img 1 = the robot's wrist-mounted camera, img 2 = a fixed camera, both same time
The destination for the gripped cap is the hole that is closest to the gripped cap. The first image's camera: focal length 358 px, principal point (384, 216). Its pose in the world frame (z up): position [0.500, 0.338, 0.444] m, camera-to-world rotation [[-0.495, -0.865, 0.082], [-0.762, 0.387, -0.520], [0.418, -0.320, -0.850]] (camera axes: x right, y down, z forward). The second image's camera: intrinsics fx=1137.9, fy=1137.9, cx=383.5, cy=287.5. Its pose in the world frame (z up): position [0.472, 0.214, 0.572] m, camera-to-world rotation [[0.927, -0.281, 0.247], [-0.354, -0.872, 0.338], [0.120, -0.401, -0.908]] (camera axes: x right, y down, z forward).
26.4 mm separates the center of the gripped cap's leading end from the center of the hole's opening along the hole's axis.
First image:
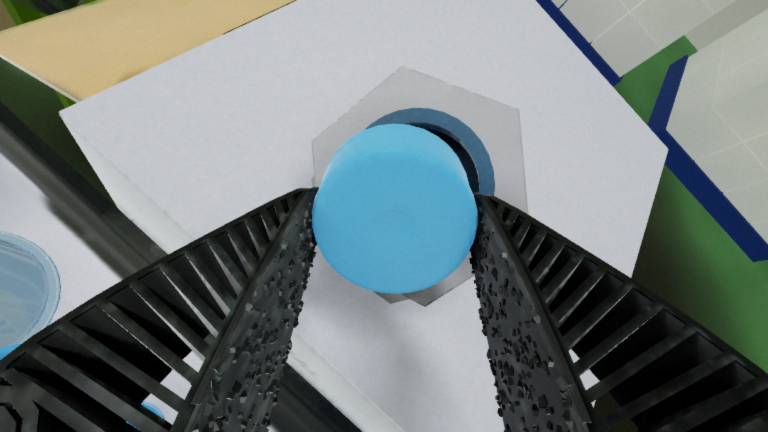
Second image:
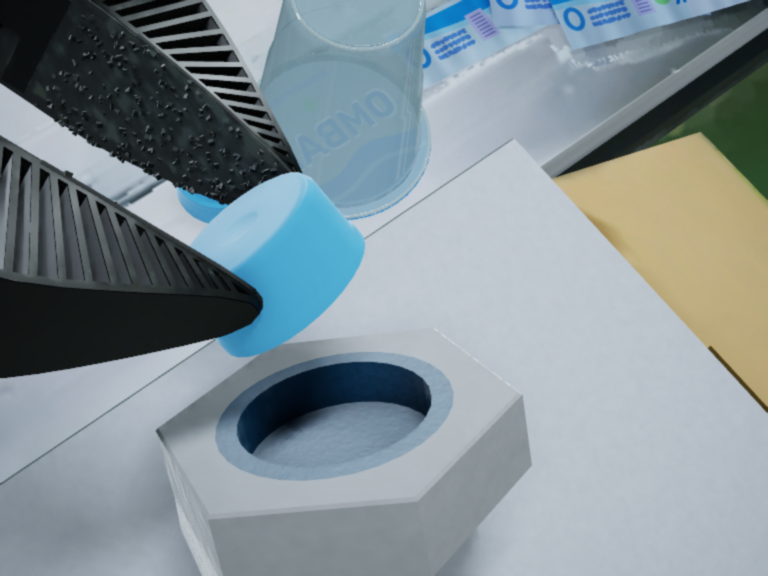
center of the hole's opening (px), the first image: (413, 187)
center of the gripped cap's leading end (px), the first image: (394, 196)
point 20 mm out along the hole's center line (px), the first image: (400, 184)
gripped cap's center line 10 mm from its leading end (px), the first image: (394, 216)
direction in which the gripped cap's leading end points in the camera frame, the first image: [0.03, -0.46, 0.89]
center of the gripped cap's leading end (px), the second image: (292, 290)
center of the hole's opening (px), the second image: (333, 410)
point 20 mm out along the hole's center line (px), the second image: (314, 319)
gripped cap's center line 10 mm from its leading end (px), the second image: (259, 253)
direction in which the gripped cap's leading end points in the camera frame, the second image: [0.58, 0.69, 0.43]
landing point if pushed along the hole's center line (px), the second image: (319, 410)
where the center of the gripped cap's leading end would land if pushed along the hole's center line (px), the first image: (412, 197)
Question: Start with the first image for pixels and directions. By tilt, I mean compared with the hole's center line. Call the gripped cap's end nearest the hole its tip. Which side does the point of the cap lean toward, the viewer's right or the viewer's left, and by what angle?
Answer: The viewer's left, 11°
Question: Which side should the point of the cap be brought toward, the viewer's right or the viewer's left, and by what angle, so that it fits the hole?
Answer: The viewer's right, 11°
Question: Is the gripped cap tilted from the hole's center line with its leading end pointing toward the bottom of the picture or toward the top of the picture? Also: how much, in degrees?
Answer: up, 24°
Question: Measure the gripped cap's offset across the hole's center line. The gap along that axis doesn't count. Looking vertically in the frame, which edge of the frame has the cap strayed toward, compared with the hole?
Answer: The bottom edge
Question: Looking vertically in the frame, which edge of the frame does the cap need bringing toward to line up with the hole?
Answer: The top edge
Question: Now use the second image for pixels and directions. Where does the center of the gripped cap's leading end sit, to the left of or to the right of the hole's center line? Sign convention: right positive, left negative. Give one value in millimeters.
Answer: -2.9
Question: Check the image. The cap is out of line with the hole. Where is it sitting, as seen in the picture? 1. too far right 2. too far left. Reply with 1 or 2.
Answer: 2
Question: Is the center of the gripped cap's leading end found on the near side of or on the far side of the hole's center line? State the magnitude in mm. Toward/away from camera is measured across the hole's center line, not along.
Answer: far side, 1.1 mm
